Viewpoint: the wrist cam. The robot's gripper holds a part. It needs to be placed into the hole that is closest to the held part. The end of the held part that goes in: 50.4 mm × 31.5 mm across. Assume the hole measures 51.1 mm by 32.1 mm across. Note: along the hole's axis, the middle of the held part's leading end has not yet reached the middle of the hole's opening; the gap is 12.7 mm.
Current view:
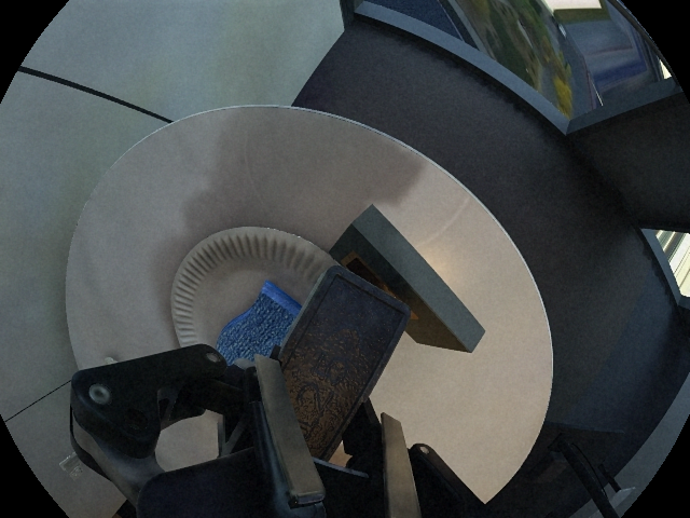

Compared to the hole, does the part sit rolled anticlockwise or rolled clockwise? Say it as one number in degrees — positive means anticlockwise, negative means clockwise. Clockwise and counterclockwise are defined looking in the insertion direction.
0
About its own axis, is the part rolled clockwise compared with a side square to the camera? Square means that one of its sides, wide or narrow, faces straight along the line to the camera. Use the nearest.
Yes
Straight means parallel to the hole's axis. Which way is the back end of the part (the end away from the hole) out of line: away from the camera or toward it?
Away from the camera
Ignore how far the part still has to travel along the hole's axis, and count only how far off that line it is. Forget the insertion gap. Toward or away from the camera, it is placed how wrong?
Too much toward the camera
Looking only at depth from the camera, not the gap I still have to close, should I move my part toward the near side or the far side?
Toward the far side.
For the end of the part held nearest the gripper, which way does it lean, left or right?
right
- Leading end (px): x=367, y=287
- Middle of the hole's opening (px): x=377, y=288
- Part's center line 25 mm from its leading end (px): x=346, y=327
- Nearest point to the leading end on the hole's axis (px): x=364, y=302
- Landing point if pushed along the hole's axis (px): x=381, y=272
